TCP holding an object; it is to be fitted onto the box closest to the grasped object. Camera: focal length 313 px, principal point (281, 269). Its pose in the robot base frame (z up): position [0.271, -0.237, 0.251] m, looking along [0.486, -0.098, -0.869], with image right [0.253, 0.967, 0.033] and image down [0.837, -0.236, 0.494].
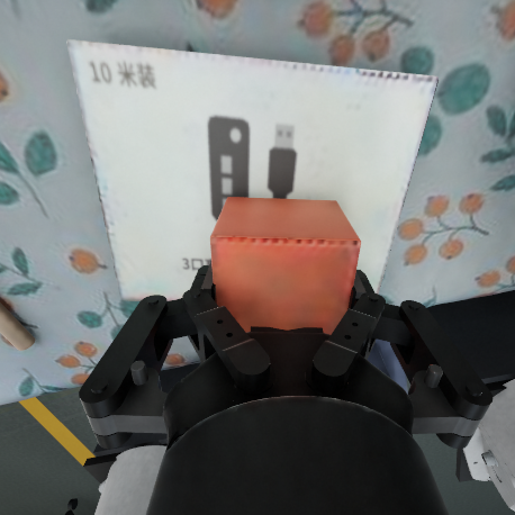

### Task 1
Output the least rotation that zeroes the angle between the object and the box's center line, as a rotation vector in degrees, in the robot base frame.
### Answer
[0, 0, 0]
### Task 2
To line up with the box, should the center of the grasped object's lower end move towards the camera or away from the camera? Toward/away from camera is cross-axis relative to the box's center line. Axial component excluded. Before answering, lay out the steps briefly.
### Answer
Leading end at (280, 245), box at (254, 206)
Gap along the axis ≈ 1.0 mm
Pushed straight on, it lands at (280, 244)
Its miss has a component of 36.9 px away from the camera
Scale that way ≈ 1.35 px/mm
Offset = 36.9 / 1.35 = 27.3 mm
Answer: towards
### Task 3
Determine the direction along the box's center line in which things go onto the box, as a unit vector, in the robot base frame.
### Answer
[0.00, 0.00, -1.00]
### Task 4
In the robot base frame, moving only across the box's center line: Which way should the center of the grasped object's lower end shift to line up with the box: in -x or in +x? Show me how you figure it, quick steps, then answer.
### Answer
Move right ≈ -18.6 mm, along [0.28, 0.96, 0.00]
Move away from the camera ≈ -27.3 mm, along [0.96, -0.28, 0.00]
x: -18.6 × 0.28 + -27.3 × 0.96 = -31.4 mm
Answer: -x
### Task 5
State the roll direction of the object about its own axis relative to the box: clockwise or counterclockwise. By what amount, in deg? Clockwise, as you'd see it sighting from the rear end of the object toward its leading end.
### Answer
2 degrees counterclockwise
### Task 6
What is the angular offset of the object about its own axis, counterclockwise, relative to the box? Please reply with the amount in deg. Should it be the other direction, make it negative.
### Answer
2
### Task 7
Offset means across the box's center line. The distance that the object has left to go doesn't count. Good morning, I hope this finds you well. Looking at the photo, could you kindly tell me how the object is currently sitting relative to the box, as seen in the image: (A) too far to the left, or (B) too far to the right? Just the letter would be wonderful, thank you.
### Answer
B
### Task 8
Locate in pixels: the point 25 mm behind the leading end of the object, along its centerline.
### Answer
(281, 261)
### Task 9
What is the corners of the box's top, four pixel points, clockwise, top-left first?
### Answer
(63, 37), (440, 75), (373, 313), (119, 301)
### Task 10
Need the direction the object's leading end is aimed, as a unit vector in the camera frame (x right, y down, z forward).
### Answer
[-0.03, -0.49, 0.87]
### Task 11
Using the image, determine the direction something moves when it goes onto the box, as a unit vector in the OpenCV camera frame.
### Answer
[-0.03, -0.49, 0.87]
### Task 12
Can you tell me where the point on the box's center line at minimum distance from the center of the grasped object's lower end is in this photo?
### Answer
(253, 207)
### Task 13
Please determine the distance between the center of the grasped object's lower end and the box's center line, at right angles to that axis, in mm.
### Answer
33.1
